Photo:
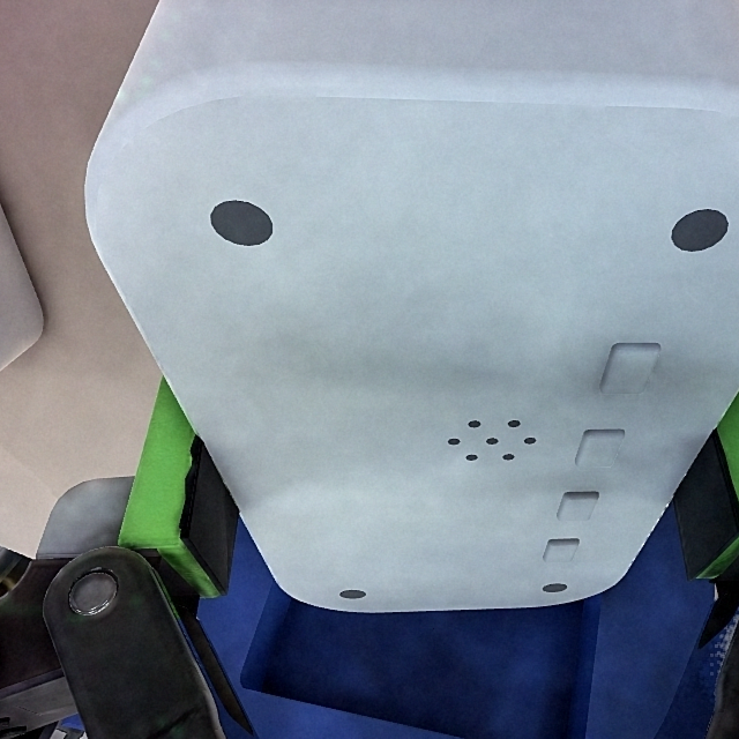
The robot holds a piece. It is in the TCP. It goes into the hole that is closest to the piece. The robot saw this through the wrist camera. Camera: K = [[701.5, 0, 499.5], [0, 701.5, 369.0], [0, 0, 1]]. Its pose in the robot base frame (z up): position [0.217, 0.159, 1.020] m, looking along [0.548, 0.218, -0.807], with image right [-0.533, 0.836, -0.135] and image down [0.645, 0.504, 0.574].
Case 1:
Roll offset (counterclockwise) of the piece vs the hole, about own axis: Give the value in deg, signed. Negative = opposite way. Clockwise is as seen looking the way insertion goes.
14
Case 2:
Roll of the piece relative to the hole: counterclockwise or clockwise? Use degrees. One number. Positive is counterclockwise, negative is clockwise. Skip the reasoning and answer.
14
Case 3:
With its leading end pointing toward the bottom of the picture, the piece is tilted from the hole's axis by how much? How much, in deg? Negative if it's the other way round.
7
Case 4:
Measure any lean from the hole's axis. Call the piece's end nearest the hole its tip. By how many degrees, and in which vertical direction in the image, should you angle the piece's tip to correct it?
7° up
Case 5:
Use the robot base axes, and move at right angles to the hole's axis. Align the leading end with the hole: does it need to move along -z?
no
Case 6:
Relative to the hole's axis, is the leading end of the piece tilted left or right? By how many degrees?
right, 1°
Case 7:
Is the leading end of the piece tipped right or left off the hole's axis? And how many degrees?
right, 1°
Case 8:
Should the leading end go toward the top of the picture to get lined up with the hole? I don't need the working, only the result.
no
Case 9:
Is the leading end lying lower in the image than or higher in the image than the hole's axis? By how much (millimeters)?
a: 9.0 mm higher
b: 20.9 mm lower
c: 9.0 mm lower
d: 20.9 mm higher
d
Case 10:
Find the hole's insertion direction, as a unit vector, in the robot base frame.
[0.84, 0.36, -0.41]
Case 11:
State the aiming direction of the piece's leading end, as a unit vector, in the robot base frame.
[0.86, 0.41, -0.31]
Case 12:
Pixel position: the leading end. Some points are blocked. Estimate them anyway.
(452, 522)
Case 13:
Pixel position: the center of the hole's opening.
(435, 611)
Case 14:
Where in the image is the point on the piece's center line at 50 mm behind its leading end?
(456, 418)
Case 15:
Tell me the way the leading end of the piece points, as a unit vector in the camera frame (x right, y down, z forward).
[-0.07, 0.59, 0.81]
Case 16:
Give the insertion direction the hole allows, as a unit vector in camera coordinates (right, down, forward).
[-0.09, 0.49, 0.87]
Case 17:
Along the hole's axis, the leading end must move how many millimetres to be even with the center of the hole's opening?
Hard to tell from nearly end-on: probably 0 to 16 mm. A look from the side would settle it.
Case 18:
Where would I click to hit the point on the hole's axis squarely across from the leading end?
(435, 607)
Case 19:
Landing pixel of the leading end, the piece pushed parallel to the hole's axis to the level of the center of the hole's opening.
(451, 528)
